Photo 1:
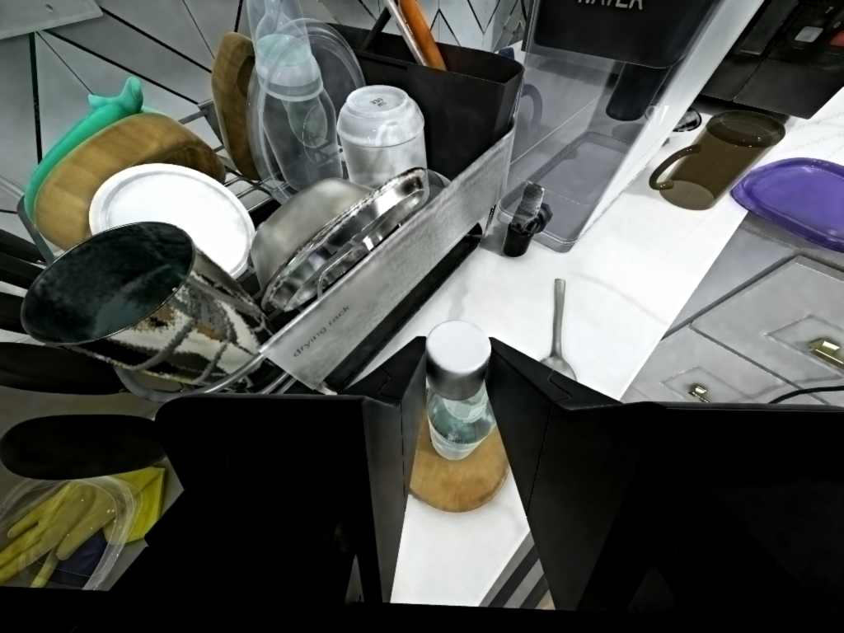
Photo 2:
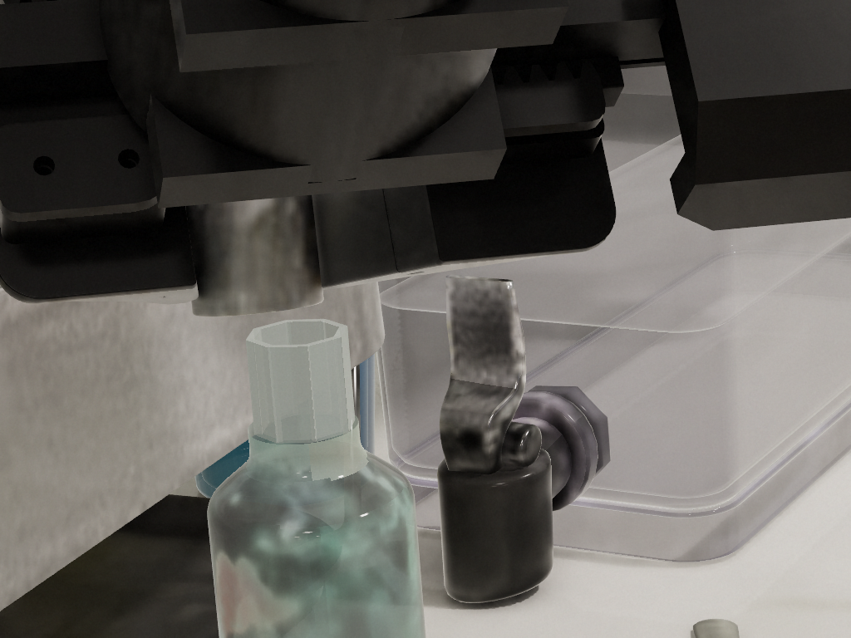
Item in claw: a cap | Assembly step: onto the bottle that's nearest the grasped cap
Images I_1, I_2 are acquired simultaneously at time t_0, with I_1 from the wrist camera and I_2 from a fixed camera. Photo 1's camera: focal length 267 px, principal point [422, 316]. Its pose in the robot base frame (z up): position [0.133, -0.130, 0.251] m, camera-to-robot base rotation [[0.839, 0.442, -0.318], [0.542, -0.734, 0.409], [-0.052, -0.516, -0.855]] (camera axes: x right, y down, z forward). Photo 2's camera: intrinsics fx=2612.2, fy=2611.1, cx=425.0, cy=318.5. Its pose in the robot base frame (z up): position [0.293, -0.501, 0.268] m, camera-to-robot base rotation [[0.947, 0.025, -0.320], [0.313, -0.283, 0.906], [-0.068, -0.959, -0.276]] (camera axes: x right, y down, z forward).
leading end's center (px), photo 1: [454, 373]
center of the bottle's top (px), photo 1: [468, 387]
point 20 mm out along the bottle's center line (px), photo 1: [474, 370]
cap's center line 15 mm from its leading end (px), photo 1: [457, 353]
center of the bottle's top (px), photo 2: [296, 332]
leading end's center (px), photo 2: [258, 308]
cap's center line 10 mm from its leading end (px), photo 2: [252, 251]
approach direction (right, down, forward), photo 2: [0.07, 0.96, 0.28]
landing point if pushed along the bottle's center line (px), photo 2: [260, 330]
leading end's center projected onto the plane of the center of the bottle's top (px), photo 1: [454, 377]
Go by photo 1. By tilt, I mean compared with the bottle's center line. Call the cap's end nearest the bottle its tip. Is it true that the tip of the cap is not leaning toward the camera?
No
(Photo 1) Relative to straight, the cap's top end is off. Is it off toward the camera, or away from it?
away
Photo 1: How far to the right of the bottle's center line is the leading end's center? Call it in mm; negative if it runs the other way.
-6.6
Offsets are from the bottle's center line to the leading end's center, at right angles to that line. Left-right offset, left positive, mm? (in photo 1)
6.6 mm
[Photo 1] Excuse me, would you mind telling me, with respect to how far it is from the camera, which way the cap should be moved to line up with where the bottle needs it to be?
Nearer the camera
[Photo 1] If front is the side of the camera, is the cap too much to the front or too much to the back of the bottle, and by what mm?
Too much to the back, 2.4 mm.
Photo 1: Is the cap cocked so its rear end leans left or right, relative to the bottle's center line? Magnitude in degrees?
2.3° left
